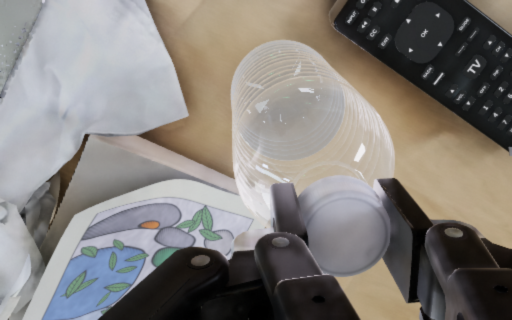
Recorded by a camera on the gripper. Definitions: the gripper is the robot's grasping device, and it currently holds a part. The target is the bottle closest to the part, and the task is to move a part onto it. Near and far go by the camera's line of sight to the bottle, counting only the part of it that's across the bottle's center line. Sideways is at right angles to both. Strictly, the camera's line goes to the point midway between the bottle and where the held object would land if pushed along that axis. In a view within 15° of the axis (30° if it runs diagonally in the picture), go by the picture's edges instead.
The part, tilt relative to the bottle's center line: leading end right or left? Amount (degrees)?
Left, 1°
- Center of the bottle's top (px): [329, 202]
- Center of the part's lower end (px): [336, 219]
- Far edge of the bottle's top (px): [344, 236]
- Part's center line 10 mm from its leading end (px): [343, 233]
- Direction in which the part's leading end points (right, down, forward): [-0.05, -0.31, 0.95]
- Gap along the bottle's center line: 13.4 mm
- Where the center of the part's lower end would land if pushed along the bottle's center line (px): [329, 201]
